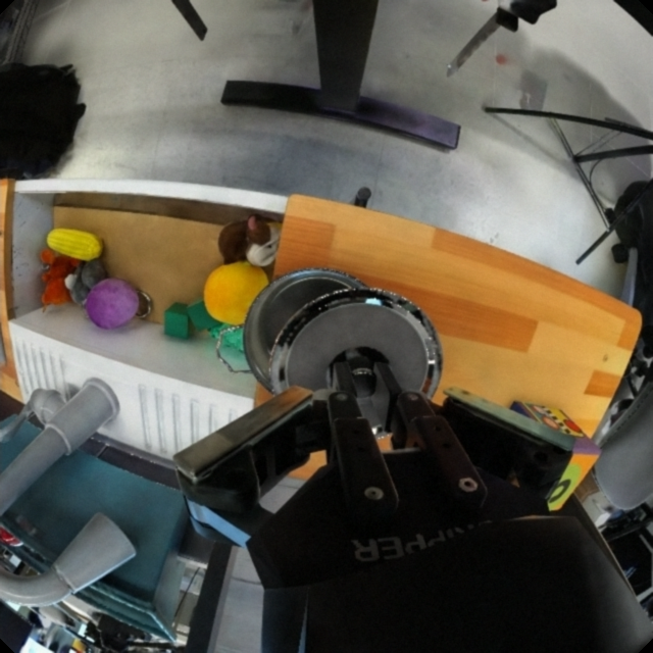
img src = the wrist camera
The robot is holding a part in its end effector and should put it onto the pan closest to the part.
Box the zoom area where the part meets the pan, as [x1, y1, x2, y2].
[110, 130, 470, 490]
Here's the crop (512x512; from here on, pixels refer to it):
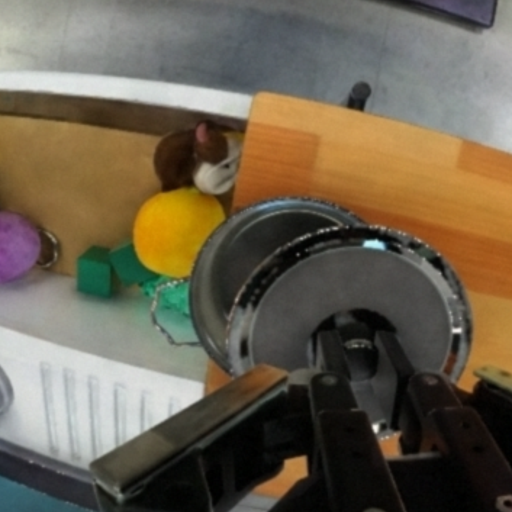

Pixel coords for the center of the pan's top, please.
[294, 306]

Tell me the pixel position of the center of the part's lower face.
[353, 347]

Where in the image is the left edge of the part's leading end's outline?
[228, 355]

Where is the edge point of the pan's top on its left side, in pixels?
[187, 310]

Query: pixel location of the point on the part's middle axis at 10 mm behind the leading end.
[356, 359]

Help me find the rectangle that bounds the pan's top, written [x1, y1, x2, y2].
[186, 196, 403, 398]

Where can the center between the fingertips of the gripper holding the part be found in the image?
[354, 351]

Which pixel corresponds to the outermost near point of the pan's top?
[286, 195]

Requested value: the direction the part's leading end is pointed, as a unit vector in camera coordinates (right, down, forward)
[-0.05, -0.34, 0.94]

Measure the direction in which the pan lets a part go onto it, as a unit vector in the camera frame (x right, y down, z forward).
[0.01, -0.31, 0.95]

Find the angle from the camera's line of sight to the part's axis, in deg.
30°

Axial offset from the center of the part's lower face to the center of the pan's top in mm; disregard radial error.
31.0 mm

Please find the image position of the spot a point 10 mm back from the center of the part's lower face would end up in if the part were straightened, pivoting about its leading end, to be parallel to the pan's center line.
[355, 359]

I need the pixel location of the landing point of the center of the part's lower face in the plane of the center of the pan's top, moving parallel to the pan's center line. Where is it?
[347, 316]

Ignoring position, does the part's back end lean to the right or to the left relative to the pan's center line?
right

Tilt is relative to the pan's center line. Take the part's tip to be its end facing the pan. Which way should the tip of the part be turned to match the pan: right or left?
Right

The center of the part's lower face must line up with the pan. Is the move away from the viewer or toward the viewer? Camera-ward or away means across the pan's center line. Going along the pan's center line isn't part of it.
toward

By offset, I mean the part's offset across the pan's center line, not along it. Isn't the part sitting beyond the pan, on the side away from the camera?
Yes

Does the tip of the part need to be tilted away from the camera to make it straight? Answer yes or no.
yes

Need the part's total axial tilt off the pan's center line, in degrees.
4°
